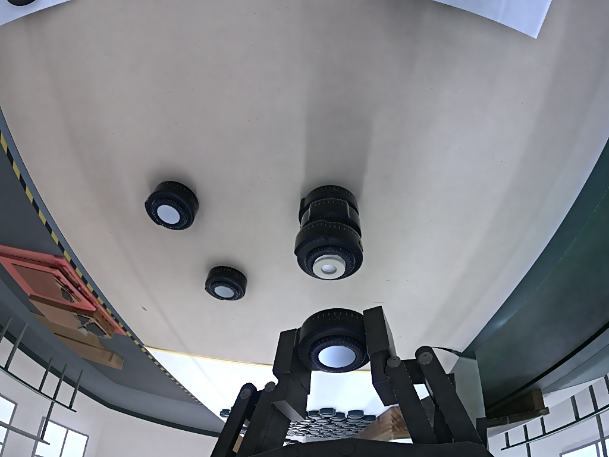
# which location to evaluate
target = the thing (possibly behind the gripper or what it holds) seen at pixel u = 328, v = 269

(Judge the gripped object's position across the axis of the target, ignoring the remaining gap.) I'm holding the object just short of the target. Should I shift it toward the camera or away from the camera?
I should shift it toward the camera.

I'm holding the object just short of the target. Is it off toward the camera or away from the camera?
It's off away from the camera.

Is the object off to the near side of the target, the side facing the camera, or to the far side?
far

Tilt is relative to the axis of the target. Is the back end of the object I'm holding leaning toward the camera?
Yes.

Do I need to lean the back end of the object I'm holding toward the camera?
No.

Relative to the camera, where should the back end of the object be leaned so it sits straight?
Away from the camera

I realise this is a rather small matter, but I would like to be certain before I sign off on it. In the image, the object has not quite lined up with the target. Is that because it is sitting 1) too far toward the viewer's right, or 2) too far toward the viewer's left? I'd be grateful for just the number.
1
